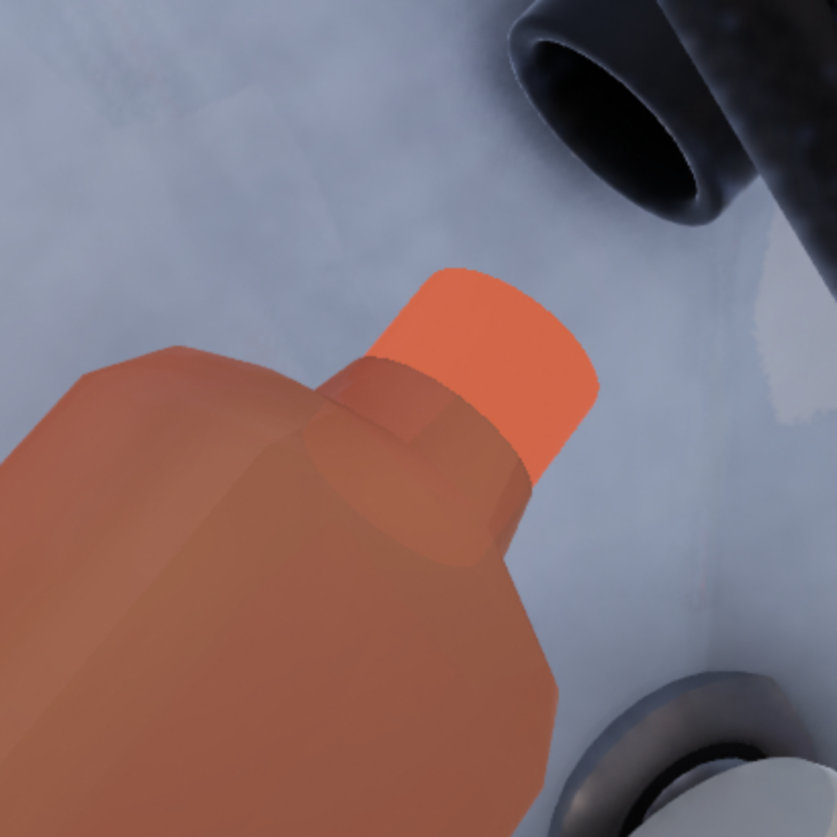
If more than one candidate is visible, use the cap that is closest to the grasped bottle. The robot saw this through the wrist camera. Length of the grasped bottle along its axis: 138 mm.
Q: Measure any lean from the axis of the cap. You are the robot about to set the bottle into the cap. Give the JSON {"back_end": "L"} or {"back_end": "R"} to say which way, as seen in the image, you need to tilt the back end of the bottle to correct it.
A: {"back_end": "L"}
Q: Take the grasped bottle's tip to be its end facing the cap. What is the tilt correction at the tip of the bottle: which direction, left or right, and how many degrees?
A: Right, 6°
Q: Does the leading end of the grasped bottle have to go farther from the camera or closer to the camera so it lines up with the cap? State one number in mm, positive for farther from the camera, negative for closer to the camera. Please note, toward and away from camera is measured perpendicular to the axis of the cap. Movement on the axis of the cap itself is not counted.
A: -4.1
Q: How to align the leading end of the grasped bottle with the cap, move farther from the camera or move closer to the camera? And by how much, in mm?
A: 4.1 mm closer
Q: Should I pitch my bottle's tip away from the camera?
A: No.
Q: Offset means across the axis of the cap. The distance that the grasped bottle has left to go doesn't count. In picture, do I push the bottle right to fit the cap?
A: No
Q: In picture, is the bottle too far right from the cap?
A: Yes
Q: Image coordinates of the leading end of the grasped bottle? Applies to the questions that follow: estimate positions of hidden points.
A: (509,341)
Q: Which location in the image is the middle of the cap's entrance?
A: (606,129)
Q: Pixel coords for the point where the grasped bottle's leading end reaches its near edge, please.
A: (544,306)
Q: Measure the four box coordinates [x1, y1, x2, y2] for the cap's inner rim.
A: [524, 43, 693, 210]
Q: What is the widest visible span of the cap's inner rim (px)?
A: 224
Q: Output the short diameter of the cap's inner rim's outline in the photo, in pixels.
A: 77
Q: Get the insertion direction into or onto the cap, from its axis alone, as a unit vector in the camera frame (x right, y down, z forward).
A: [0.71, -0.70, 0.08]
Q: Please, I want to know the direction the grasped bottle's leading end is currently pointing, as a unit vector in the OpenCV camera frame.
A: [0.60, -0.72, 0.35]
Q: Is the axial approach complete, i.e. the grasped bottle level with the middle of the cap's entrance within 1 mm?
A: no
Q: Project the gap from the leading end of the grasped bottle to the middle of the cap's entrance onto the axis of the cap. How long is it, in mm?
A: 23.6 mm
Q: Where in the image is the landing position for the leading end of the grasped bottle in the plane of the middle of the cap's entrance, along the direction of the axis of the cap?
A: (655,194)
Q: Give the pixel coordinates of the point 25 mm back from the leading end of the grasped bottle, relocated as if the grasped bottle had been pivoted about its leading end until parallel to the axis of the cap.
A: (351,501)
